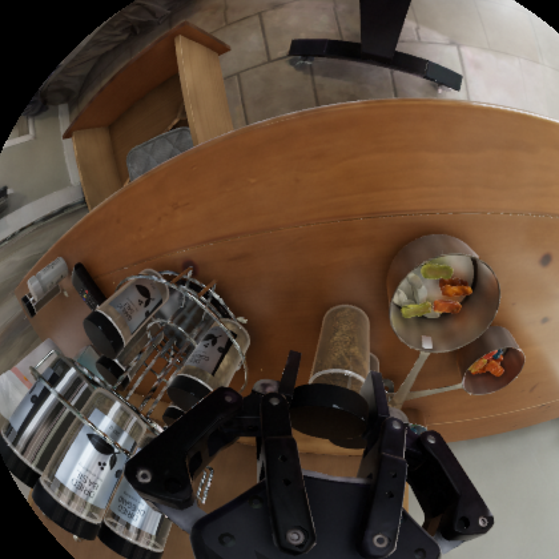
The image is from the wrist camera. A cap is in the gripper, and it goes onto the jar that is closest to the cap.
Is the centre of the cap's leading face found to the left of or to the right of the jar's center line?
Left

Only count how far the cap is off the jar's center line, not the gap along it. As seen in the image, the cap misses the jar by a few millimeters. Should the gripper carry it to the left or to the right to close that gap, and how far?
To the right, 5.2 mm

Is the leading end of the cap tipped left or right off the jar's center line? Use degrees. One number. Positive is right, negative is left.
1

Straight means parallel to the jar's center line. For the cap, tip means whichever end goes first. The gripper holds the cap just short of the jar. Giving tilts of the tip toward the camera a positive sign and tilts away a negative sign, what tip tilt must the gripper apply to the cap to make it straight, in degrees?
-4°

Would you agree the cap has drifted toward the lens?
Yes

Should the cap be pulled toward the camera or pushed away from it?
pushed

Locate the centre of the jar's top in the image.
(338, 391)

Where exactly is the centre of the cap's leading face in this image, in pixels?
(327, 405)

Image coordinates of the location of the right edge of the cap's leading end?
(368, 410)

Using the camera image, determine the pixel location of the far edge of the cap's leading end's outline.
(326, 421)

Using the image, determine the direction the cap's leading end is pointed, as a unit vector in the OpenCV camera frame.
[0.15, -0.61, 0.77]

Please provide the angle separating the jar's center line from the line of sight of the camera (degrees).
55 degrees

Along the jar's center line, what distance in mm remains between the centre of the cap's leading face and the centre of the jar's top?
28.1 mm

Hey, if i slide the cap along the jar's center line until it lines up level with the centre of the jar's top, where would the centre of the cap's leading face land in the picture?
(333, 367)
